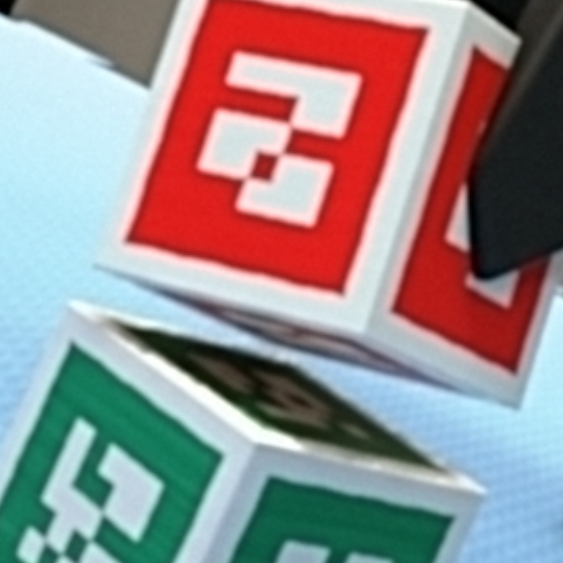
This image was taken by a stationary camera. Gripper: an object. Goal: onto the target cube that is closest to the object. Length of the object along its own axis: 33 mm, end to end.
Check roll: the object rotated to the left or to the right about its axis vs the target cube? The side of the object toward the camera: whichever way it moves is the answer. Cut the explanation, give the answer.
right

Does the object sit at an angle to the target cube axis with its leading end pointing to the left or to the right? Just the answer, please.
right

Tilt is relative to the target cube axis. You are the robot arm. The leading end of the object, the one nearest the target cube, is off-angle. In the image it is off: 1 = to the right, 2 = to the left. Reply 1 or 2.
1

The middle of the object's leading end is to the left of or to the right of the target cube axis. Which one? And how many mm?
right, 0.5 mm

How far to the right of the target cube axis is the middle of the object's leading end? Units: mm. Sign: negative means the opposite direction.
0.5

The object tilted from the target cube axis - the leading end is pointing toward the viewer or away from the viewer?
toward
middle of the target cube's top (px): (278, 395)
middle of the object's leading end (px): (309, 341)
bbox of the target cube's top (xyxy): [65, 298, 491, 493]
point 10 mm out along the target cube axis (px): (320, 305)
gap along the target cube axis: 6.2 mm
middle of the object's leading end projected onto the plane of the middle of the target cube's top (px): (283, 396)
